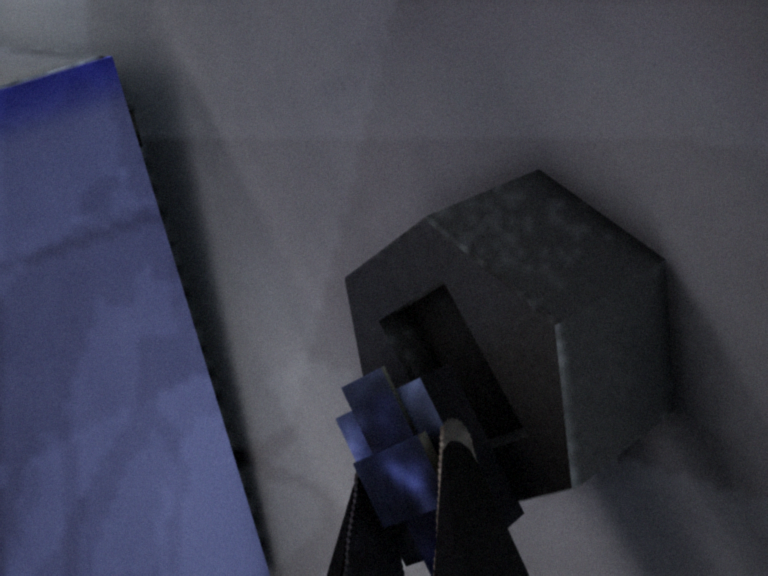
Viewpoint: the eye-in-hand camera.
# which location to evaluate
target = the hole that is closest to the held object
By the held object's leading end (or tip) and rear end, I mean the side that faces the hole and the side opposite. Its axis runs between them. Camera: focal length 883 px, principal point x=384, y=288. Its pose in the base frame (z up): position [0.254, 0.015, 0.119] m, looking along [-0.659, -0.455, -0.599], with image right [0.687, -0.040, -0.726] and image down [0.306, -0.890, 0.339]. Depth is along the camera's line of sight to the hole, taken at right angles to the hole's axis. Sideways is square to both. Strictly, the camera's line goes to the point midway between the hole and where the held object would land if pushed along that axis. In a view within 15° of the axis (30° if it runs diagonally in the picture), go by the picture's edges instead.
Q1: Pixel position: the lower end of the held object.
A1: x=441, y=455
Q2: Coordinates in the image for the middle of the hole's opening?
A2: x=448, y=375
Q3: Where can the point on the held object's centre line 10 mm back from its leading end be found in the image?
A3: x=408, y=477
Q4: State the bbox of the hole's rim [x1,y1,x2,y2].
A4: [378, 280, 528, 461]
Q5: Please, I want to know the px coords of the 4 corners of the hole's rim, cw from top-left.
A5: x=378, y=320, x=442, y=280, x=528, y=436, x=453, y=461
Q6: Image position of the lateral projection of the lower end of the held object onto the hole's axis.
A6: x=430, y=385
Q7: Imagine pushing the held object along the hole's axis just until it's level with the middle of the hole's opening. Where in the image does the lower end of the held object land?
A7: x=459, y=444
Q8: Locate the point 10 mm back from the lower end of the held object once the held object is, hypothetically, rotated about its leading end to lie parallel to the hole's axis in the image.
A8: x=398, y=484
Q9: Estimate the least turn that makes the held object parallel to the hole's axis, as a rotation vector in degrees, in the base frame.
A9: [13, -12, 0]
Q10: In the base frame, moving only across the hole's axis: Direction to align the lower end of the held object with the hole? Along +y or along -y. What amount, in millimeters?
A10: +y, 12.6 mm
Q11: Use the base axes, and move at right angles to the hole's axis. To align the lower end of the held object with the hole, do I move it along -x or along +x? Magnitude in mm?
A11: -x, 2.3 mm
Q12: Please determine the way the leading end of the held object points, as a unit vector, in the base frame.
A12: [-0.20, -0.23, -0.95]
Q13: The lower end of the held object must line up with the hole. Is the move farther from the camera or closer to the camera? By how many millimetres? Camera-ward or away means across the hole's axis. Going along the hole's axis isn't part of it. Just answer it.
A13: closer, 7.5 mm
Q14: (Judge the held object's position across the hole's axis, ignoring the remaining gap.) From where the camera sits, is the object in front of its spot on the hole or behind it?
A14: behind
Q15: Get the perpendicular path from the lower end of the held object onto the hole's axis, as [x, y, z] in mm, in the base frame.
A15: [-2.3, 12.6, 0.0]
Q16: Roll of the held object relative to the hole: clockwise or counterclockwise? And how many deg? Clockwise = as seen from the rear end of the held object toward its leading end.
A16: 0°
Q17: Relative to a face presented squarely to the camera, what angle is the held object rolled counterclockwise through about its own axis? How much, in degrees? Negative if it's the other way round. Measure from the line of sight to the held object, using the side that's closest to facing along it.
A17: -9
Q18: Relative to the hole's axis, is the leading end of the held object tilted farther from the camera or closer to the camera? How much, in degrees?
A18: farther, 18°
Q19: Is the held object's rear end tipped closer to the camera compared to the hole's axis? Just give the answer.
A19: yes
